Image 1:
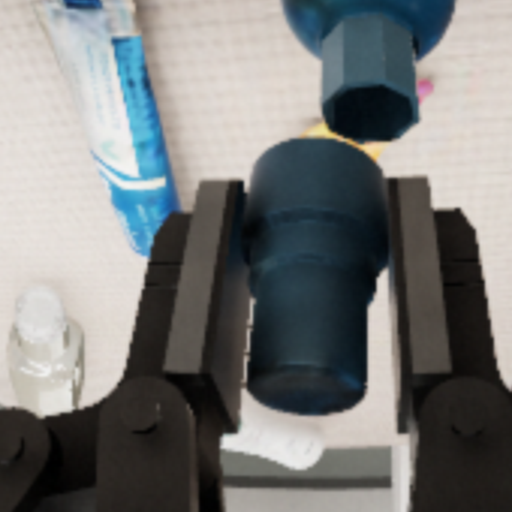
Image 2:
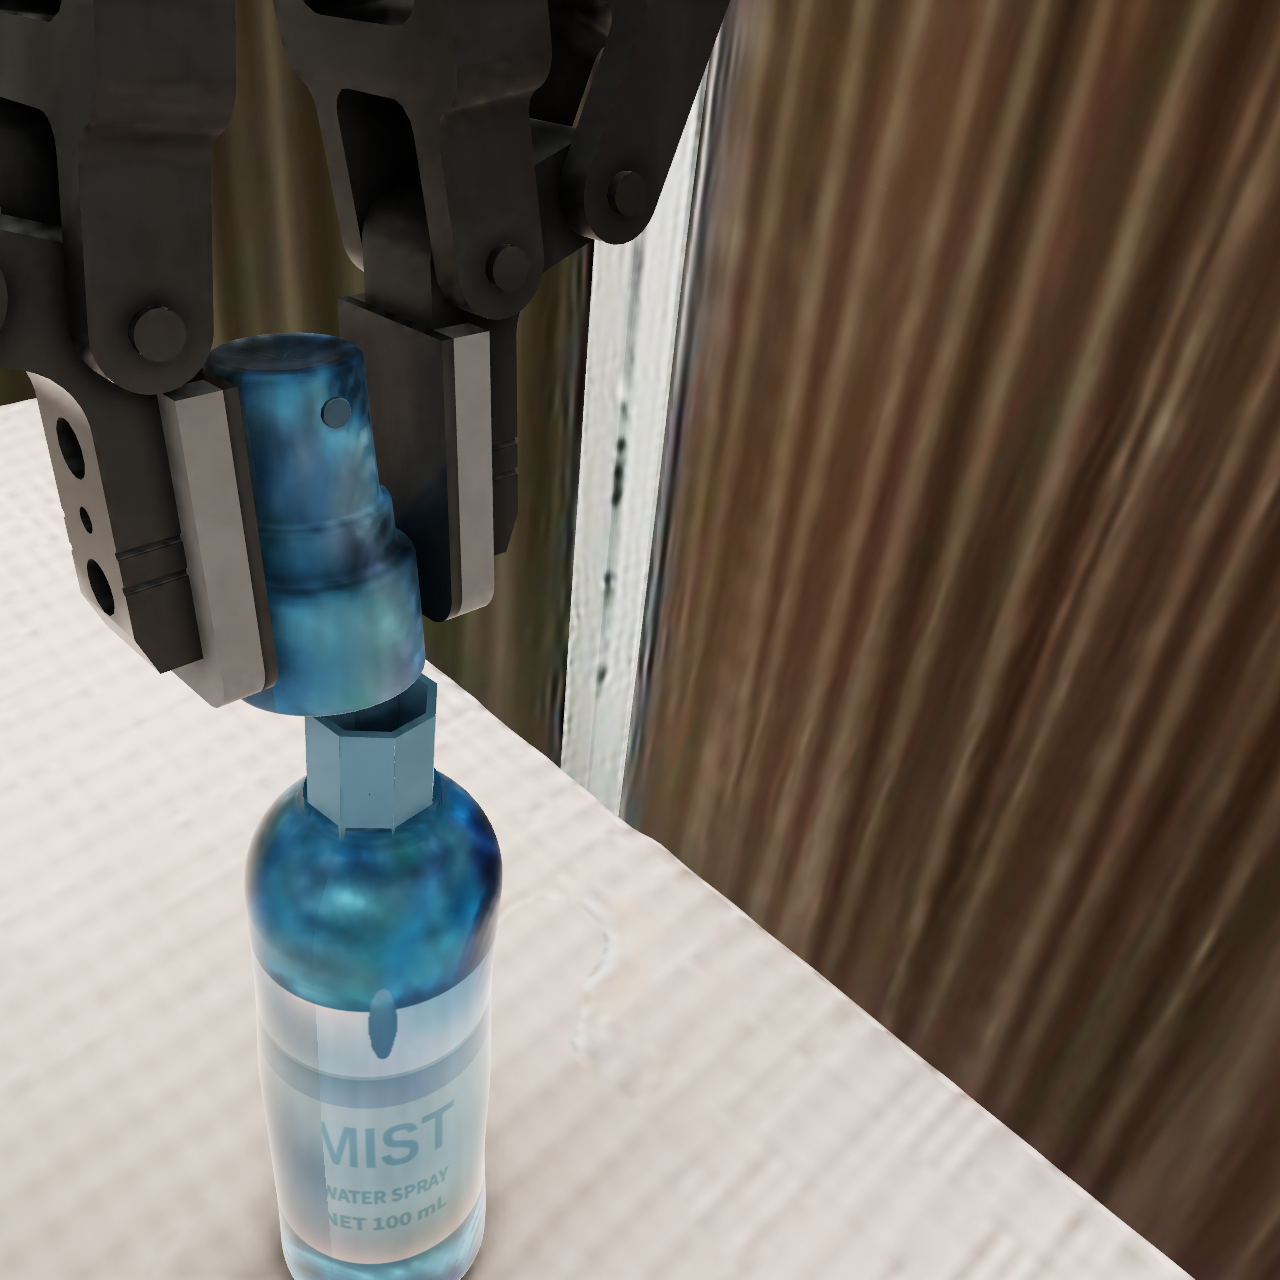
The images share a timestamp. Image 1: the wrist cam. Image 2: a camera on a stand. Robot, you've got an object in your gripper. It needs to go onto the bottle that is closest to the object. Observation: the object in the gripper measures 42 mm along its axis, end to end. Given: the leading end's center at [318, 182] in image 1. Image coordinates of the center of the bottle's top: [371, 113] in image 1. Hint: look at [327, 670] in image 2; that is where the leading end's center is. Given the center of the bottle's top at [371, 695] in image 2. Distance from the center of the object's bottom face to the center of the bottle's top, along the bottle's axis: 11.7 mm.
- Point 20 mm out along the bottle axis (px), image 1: [373, 205]
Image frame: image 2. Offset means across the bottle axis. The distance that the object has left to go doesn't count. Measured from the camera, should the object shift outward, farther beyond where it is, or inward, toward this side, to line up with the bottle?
Outward
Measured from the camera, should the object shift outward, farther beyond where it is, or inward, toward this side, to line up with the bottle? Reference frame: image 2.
Outward
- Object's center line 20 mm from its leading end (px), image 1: [316, 274]
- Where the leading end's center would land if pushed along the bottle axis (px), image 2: [330, 740]
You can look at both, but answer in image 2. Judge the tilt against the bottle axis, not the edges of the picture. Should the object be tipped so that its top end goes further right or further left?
right
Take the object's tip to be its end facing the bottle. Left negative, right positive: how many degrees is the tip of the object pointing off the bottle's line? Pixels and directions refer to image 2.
3°
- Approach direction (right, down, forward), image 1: [-0.01, -0.76, 0.64]
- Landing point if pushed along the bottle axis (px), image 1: [320, 131]
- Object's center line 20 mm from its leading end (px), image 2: [312, 527]
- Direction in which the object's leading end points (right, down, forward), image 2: [-0.03, 0.87, 0.49]
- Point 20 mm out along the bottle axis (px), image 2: [370, 575]
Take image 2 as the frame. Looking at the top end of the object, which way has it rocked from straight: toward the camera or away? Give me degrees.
Away from the camera, 7°
